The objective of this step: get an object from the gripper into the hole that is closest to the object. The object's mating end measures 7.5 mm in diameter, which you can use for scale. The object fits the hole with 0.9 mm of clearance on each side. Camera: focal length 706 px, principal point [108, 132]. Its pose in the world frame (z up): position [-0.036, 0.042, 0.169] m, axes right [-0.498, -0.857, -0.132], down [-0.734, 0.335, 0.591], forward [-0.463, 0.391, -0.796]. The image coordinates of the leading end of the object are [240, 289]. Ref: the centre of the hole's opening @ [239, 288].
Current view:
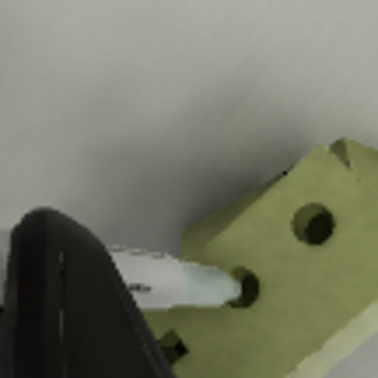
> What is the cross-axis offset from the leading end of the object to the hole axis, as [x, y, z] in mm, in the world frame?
[0.2, 0.4, -0.3]

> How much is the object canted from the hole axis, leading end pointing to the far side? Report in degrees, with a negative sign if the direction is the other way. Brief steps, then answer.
Leading end at [240, 289]
30 mm back along its center line: [171, 282]
If it were straight, that would be at [188, 275]
The difference has a component of 15.4 px to the far side
At about 4.89 px/mm, that's 15.4 / 4.89 = 3.1 mm
Its back end leans asin(3.1 / 30) = 6° that way, so its leading end points to the near side
Final answer: -6

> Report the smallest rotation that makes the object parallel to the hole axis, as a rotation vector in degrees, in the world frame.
[4, 1, -6]

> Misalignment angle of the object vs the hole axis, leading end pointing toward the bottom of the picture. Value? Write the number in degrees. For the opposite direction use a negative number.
-4

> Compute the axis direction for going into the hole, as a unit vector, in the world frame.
[-0.82, 0.00, -0.57]

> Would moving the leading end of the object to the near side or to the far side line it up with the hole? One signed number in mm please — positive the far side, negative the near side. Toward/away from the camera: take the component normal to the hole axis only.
0.5
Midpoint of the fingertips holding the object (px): [60, 269]
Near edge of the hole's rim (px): [259, 293]
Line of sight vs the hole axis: 19°
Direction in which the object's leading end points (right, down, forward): [0.59, 0.22, 0.78]
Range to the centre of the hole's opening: 16.5 cm
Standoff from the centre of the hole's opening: 0.7 mm
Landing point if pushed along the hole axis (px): [241, 289]
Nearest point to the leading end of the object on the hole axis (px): [238, 287]
